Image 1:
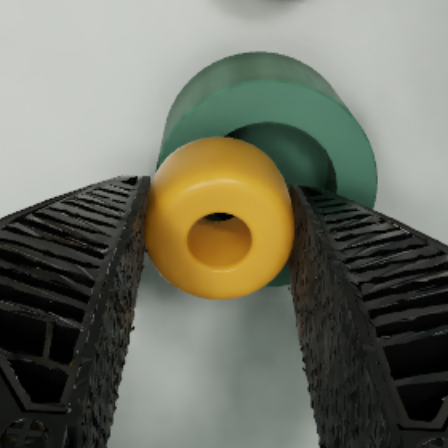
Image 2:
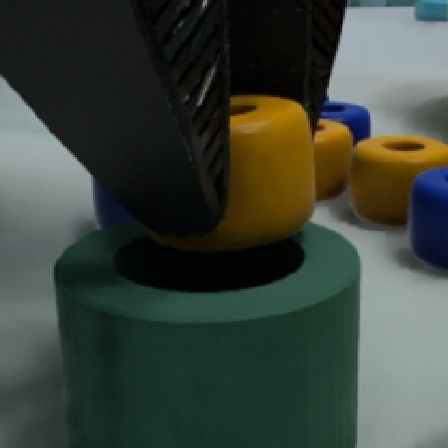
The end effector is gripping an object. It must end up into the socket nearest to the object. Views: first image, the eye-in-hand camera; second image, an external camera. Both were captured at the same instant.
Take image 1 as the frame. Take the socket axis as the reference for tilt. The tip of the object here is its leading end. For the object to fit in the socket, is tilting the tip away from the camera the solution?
Yes

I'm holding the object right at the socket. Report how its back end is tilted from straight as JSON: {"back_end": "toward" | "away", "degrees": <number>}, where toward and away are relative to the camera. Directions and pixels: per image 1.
{"back_end": "away", "degrees": 5}

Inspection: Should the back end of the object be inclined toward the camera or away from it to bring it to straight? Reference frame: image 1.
The back end should be inclined 5° toward the camera.

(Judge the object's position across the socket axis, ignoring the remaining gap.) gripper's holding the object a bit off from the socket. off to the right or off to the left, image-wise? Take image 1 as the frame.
to the left

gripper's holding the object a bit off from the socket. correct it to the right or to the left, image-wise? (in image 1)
to the right
